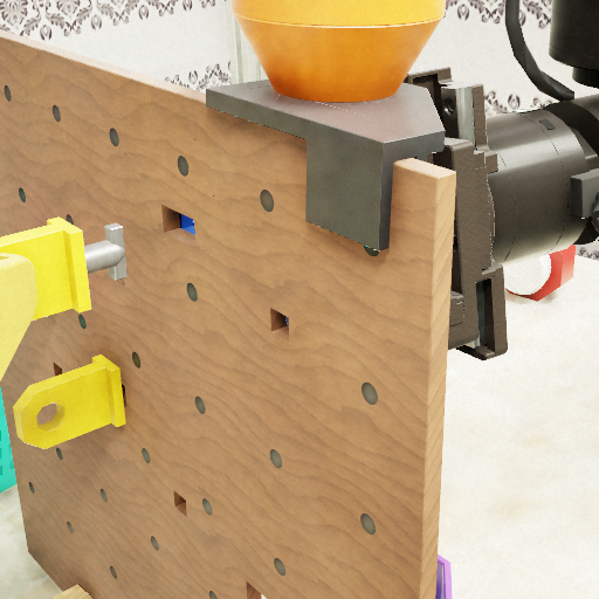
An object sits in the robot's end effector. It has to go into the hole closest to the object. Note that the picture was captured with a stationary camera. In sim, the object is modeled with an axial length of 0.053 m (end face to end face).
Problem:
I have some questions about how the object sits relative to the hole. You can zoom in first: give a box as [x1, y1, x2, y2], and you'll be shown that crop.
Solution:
[0, 150, 220, 370]
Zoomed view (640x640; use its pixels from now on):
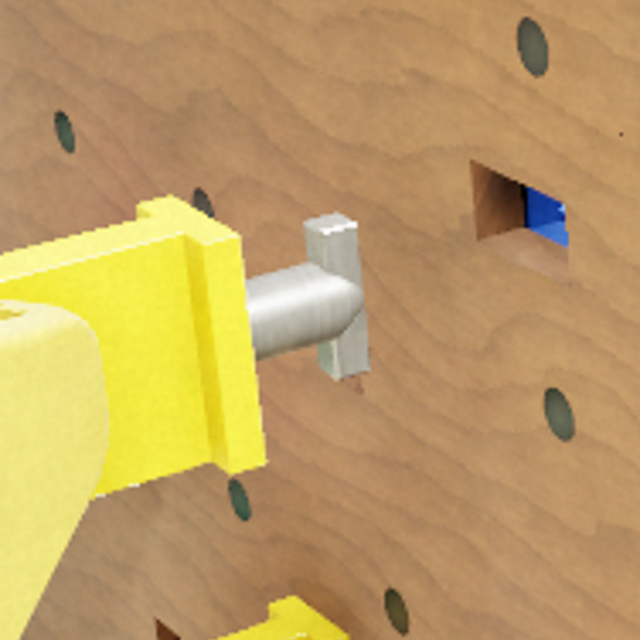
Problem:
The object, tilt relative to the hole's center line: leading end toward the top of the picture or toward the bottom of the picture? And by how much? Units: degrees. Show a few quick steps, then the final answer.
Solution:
Leading end at (355, 292)
20 mm back along its center line: (171, 343)
If it were straight, that would be at (172, 344)
The difference has a component of 1.3 px toward the top of the picture
At about 10.48 px/mm, that's 1.3 / 10.48 = 0.1 mm
Its rear end leans asin(0.1 / 20) = 0° that way
Final answer: 0°
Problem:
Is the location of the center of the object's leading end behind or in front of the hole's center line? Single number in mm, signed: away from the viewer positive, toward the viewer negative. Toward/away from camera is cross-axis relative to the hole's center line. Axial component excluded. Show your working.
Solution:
Leading end at (355, 292), hole at (520, 222)
Gap along the axis ≈ 19.5 mm
Pushed straight in, it lands at (520, 244)
Its miss has a component of 5.3 px away from the viewer
Scale that way ≈ 4.69 px/mm
Offset = 5.3 / 4.69 = 1.1 mm
Final answer: 1.1
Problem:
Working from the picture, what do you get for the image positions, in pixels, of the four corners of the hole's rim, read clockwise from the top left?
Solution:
(470, 160), (565, 205), (570, 287), (477, 239)
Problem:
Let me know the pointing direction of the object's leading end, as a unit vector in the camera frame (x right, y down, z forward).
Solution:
[0.79, -0.27, 0.55]
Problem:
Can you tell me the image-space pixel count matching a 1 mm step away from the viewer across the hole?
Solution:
4.7
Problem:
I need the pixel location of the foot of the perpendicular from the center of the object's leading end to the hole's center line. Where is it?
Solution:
(353, 269)
